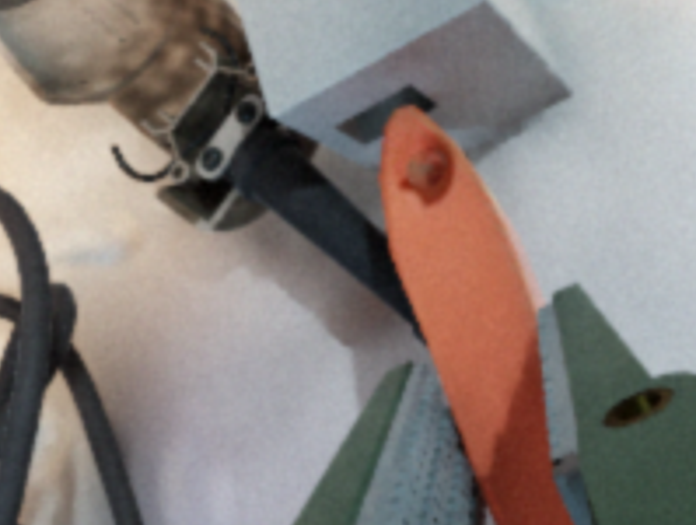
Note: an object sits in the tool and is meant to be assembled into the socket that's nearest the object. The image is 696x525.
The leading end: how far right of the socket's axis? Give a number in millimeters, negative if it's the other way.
+4.1

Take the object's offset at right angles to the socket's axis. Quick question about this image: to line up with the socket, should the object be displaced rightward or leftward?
It should be displaced leftward.

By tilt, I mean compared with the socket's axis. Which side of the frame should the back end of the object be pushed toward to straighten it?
Right

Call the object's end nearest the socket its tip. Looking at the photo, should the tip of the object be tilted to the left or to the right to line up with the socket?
To the left.

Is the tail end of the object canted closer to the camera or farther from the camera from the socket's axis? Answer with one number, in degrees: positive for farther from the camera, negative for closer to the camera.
-13.2

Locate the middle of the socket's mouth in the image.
(386,116)

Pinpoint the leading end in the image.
(411,123)

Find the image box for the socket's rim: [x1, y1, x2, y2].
[332, 84, 439, 145]

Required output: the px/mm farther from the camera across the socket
2.2

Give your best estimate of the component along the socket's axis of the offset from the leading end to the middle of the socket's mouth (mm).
3.4

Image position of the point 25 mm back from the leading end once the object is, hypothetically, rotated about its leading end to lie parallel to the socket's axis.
(457,244)

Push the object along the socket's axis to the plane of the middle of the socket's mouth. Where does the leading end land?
(406,108)
